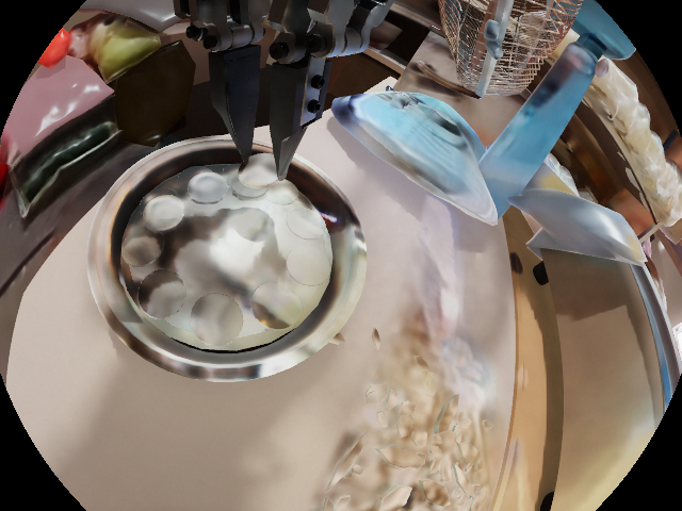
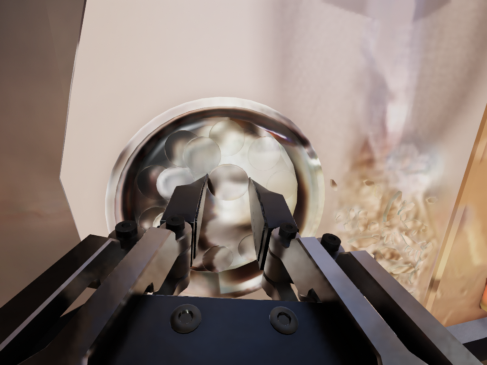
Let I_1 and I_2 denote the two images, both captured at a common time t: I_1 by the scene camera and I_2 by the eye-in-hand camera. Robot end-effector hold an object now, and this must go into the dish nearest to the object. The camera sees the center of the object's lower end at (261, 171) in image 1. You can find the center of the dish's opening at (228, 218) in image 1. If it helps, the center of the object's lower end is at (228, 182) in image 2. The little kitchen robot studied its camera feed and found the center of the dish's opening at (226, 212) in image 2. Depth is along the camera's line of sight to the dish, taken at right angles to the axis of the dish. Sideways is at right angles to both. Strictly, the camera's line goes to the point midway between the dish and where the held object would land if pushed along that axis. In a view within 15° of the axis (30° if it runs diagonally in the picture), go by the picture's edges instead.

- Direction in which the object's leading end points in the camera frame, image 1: [-0.14, 0.43, 0.89]
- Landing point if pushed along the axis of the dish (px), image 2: (224, 175)
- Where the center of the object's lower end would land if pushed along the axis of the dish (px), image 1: (257, 189)
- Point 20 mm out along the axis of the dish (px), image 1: (230, 188)
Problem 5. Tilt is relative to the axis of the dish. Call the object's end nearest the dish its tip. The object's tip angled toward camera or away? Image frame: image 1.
away
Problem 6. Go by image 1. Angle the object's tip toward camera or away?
toward
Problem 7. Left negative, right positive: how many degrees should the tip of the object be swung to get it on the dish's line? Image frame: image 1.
-16°
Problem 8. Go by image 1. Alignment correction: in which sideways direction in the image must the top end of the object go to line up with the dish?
Right
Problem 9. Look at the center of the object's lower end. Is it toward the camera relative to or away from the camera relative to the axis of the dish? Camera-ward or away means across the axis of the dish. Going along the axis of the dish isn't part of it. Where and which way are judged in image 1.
Away
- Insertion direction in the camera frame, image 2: [-0.23, -0.30, 0.93]
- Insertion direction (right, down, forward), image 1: [-0.39, 0.52, 0.76]
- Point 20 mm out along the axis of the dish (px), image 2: (231, 226)
